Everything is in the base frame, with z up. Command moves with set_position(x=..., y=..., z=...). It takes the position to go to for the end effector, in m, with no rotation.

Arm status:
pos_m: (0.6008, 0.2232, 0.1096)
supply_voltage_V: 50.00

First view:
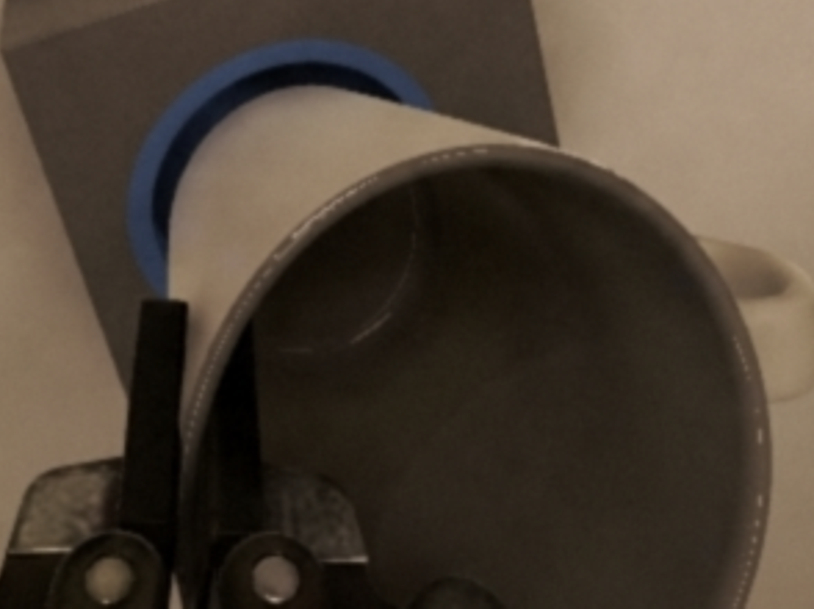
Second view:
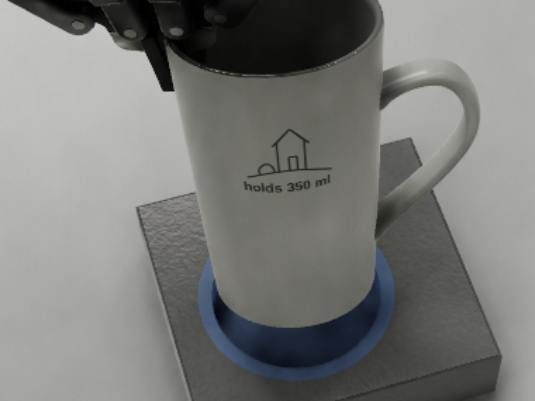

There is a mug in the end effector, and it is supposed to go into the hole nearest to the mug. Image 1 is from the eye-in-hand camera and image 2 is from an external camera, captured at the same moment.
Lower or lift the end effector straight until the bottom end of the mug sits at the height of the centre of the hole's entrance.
set_position(x=0.6008, y=0.2232, z=0.0948)
